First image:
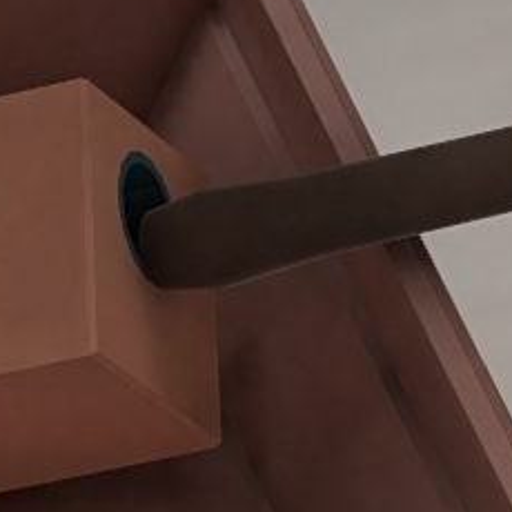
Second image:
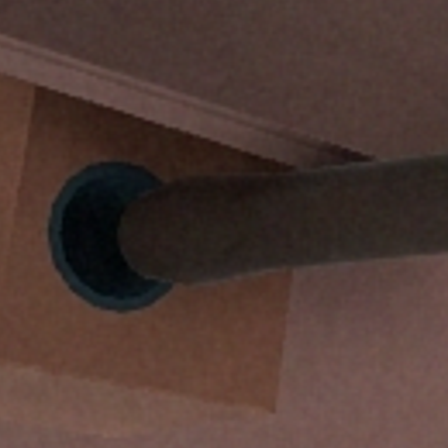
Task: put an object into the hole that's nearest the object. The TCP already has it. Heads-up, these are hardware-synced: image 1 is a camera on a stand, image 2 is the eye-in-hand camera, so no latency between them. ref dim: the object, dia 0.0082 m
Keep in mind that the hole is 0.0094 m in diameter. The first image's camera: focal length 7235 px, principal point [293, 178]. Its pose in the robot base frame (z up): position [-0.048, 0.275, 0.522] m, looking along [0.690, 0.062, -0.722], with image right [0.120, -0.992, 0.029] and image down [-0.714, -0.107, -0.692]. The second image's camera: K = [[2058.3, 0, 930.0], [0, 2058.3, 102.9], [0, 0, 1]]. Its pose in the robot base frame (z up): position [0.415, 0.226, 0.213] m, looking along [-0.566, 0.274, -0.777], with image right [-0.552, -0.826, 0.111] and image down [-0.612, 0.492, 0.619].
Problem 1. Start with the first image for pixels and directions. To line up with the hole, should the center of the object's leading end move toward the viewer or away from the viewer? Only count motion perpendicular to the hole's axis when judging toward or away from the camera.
away
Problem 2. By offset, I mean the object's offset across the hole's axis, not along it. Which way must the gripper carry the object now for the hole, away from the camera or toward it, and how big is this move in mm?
Away from the camera, 1 mm.
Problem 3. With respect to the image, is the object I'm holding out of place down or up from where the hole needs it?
down
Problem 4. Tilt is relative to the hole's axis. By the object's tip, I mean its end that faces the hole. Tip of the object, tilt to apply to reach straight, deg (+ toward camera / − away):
4.3°
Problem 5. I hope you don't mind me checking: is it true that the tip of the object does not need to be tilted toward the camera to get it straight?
No
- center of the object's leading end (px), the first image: [159, 251]
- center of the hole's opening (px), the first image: [148, 218]
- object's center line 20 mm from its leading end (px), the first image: [375, 200]
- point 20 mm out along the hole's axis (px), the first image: [371, 169]
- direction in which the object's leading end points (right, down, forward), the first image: [-0.88, 0.21, 0.43]
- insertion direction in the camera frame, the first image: [-0.91, 0.20, 0.37]
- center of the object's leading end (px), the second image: [158, 235]
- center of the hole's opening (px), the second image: [119, 236]
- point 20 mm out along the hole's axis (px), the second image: [283, 195]
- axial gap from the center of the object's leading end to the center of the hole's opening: 1 mm
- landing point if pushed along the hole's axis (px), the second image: [154, 236]
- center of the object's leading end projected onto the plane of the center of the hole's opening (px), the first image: [152, 253]
